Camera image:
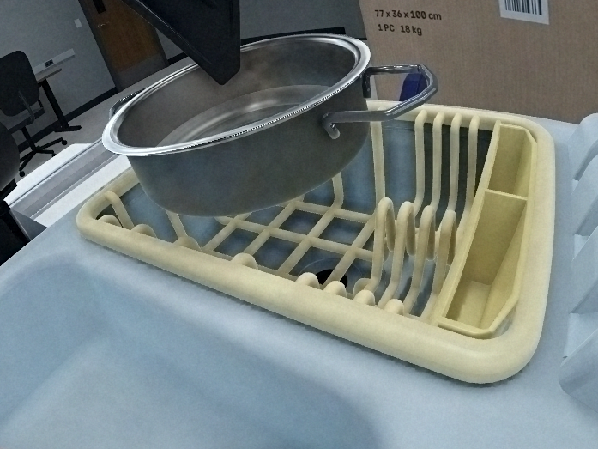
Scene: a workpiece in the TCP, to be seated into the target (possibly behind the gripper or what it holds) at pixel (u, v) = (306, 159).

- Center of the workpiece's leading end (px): (255, 148)
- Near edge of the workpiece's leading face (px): (264, 213)
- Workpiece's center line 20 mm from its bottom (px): (238, 103)
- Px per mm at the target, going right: 2.5
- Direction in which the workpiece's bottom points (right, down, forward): [0.36, 0.71, 0.60]
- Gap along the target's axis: 8 mm
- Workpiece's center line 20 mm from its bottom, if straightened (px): (240, 101)
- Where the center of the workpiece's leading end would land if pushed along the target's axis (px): (260, 166)

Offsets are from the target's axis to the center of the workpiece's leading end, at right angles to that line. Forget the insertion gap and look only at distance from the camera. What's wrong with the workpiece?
Too far from the camera.

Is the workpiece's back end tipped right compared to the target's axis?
No

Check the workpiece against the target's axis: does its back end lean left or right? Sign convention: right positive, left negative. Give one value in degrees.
-2

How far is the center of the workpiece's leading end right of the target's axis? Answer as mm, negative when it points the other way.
-18

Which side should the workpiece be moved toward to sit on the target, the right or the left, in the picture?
right

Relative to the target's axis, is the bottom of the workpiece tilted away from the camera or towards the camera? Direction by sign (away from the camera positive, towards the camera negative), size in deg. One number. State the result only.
3

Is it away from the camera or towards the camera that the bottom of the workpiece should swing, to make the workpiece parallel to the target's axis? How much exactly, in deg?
3° towards
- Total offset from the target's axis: 19 mm
